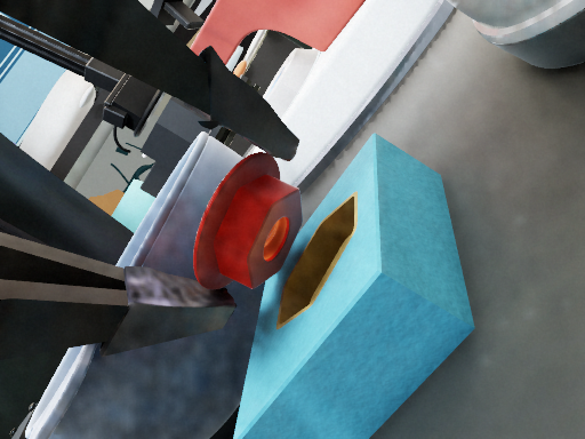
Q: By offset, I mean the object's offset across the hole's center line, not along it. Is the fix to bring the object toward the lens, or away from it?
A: Toward the lens, 14.1 mm.
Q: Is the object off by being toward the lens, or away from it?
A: Away from the lens, 14.1 mm.
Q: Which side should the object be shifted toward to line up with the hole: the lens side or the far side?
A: the lens side
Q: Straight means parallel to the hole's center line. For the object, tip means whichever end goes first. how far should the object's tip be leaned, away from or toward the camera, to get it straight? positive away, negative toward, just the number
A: +32°
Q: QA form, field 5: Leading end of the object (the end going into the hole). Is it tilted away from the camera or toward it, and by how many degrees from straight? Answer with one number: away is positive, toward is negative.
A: -32°
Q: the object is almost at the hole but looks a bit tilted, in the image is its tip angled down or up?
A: its tip is angled up.
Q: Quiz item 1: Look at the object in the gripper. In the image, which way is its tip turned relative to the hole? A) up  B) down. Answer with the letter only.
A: A
